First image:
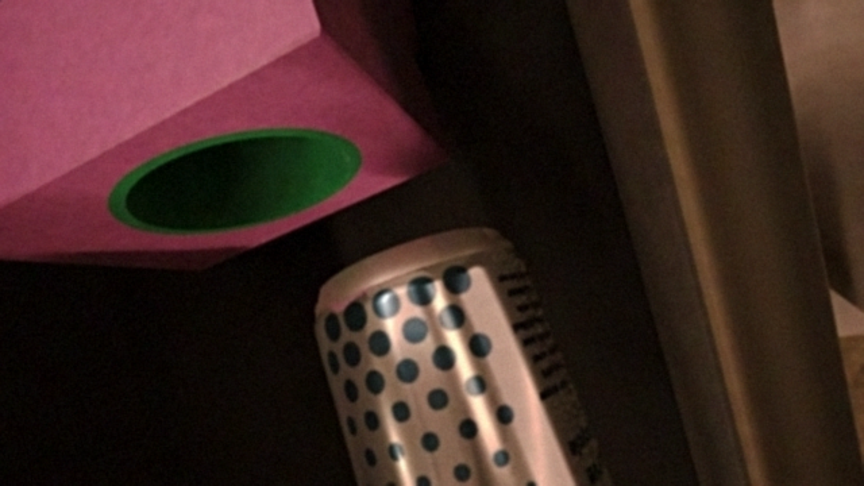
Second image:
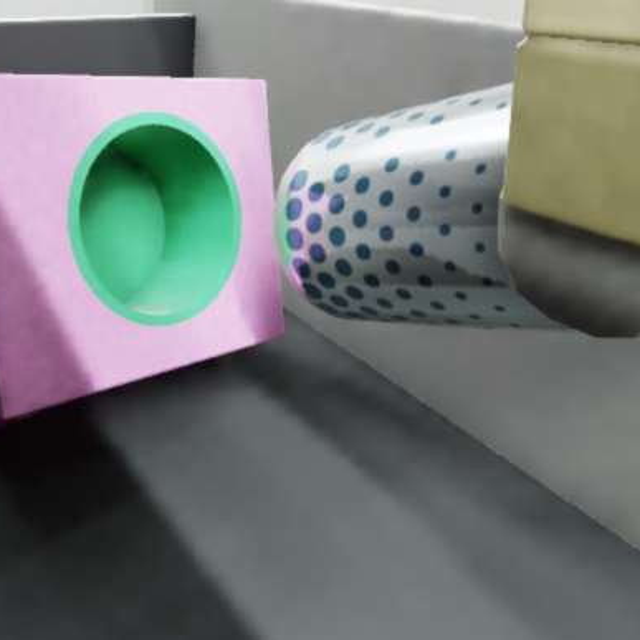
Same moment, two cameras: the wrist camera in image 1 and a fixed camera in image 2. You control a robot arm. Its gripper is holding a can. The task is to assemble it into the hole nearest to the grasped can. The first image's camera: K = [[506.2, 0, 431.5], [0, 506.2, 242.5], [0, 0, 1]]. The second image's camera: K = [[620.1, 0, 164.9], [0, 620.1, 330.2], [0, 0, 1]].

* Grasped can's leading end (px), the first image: (409, 262)
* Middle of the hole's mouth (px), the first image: (247, 189)
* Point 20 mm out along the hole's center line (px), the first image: (266, 260)
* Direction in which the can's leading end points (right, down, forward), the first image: [-0.32, -0.92, 0.21]
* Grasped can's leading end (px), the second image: (328, 225)
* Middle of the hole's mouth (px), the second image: (163, 221)
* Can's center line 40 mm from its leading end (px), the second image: (463, 214)
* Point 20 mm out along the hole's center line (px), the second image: (205, 218)
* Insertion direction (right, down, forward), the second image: [-0.57, -0.10, 0.81]
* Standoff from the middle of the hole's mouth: 33.1 mm
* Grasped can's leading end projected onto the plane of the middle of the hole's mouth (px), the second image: (249, 229)
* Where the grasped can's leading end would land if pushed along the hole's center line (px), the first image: (369, 143)
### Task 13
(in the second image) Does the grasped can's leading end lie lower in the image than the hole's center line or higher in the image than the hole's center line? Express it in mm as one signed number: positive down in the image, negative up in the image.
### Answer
4.2
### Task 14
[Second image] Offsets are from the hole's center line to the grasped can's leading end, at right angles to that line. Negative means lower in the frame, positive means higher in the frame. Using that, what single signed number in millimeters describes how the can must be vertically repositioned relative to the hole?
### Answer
+4.2 mm
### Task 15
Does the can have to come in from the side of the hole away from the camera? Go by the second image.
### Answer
Yes
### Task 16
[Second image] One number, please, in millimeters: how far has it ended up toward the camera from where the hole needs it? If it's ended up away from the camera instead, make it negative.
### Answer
-34.4 mm
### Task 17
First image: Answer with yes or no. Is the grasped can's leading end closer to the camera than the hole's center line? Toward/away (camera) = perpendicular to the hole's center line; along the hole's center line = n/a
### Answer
Yes
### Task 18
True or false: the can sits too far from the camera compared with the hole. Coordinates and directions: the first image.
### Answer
False
